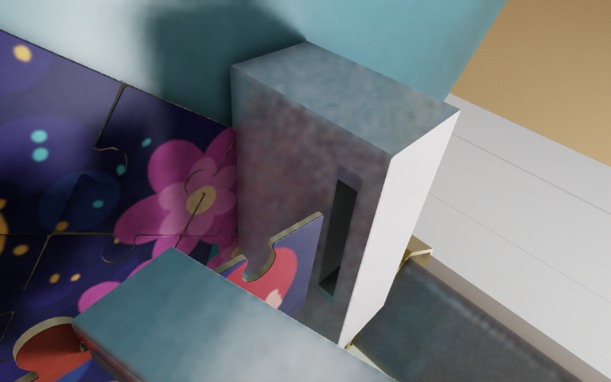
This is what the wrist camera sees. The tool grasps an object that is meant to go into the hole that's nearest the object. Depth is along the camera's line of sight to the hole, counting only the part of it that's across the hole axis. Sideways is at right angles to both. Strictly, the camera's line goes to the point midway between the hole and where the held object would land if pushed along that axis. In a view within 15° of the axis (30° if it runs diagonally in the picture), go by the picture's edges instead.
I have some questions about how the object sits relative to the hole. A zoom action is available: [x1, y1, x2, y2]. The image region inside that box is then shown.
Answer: [180, 120, 400, 340]
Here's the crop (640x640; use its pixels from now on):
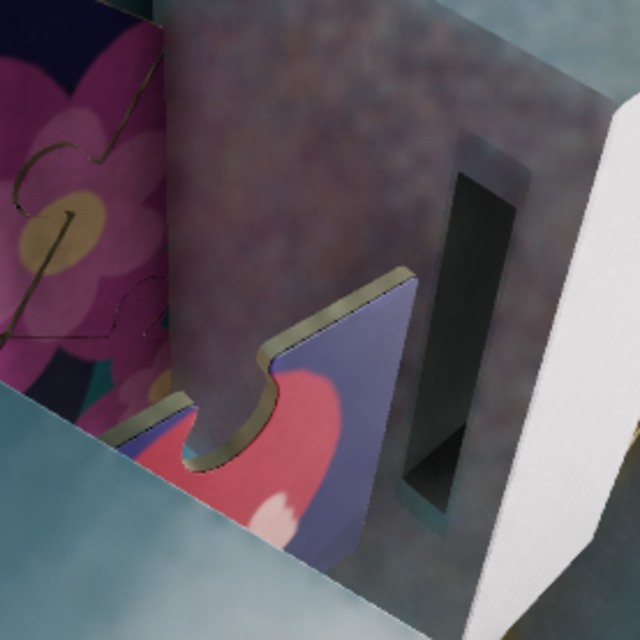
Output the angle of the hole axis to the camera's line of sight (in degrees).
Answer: 56°
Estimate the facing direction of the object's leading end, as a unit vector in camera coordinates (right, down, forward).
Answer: [0.73, -0.37, 0.58]
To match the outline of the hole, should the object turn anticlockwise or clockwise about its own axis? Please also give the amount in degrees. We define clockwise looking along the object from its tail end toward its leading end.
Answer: Anticlockwise, 1°
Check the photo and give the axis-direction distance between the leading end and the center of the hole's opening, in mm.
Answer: 9.5 mm
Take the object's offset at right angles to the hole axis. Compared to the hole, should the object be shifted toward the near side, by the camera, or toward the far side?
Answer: Toward the near side, 3.6 mm.
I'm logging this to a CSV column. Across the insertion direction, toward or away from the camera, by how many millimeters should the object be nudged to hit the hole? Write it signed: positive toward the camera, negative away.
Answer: 3.6
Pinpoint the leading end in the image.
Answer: (380, 420)
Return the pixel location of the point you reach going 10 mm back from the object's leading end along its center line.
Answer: (310, 466)
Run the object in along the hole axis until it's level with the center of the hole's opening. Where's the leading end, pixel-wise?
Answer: (436, 374)
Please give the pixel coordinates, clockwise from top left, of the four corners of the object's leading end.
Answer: (405, 263), (420, 275), (359, 545), (348, 534)
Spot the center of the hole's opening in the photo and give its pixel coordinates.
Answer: (450, 363)
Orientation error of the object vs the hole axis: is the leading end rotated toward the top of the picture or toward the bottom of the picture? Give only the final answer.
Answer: Down
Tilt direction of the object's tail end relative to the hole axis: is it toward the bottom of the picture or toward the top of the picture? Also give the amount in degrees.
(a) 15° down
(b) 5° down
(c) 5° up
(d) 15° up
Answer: c
